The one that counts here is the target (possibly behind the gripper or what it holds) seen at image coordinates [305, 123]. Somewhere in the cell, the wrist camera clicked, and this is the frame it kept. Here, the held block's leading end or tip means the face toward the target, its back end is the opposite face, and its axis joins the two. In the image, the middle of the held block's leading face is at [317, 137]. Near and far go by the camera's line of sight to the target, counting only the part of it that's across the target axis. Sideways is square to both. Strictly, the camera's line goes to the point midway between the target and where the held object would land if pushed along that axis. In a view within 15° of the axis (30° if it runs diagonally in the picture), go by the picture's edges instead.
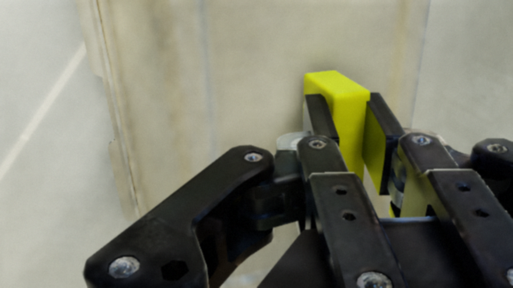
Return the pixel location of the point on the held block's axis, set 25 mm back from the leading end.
[343, 163]
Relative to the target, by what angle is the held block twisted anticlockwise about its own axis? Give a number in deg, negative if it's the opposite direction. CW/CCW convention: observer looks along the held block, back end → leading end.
-1.4
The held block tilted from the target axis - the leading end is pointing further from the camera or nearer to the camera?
further
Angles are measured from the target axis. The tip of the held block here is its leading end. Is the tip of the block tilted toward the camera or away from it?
away
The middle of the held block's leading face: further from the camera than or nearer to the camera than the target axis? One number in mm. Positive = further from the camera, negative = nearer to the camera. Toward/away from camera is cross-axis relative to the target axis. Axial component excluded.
6.0
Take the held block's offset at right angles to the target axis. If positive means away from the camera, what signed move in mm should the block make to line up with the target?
-6.0 mm
